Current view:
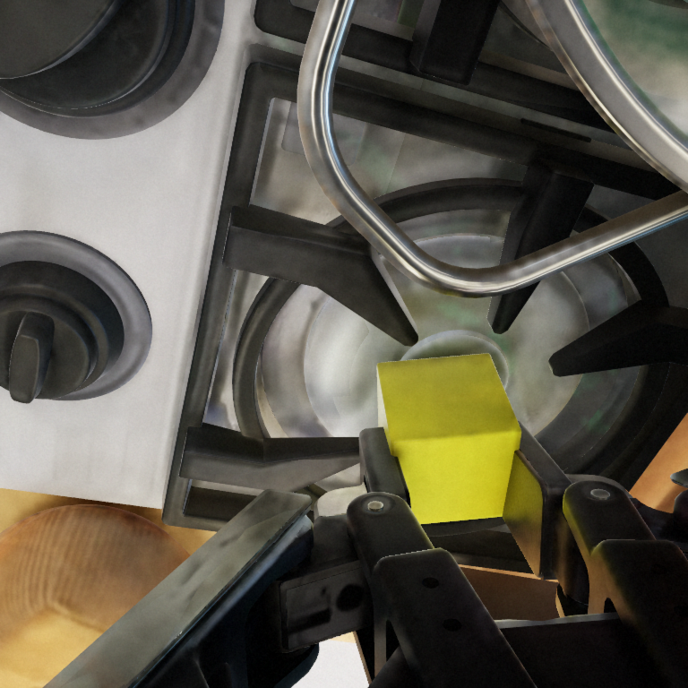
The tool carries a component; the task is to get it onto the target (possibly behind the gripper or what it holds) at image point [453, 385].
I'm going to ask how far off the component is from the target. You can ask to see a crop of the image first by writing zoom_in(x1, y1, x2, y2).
zoom_in(350, 280, 610, 540)
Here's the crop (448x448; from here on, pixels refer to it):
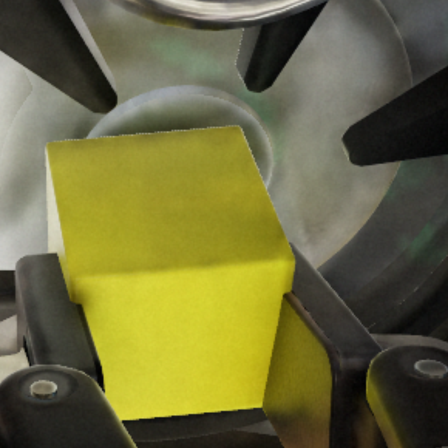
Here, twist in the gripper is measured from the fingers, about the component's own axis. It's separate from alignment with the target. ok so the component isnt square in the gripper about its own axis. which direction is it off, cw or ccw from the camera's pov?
ccw
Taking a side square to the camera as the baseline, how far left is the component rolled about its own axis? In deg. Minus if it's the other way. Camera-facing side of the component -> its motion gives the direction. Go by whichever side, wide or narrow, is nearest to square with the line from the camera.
-13
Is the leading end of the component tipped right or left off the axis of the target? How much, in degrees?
0°
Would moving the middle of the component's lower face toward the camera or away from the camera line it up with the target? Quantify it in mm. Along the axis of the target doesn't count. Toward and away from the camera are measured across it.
Toward, 1.7 mm
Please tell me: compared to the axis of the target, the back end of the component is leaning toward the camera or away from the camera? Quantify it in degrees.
Away, 2°
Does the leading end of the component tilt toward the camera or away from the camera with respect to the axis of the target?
Toward
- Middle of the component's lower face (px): (140, 205)
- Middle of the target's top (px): (177, 182)
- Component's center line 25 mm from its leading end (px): (173, 325)
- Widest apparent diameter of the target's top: 191 px
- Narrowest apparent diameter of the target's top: 145 px
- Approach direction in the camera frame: [-0.07, -0.57, 0.82]
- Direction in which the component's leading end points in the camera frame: [-0.07, -0.59, 0.80]
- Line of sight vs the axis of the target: 40°
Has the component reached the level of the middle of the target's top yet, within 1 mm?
Yes
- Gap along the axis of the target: 0.9 mm
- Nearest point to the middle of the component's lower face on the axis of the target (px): (179, 185)
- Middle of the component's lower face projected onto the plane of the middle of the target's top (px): (139, 202)
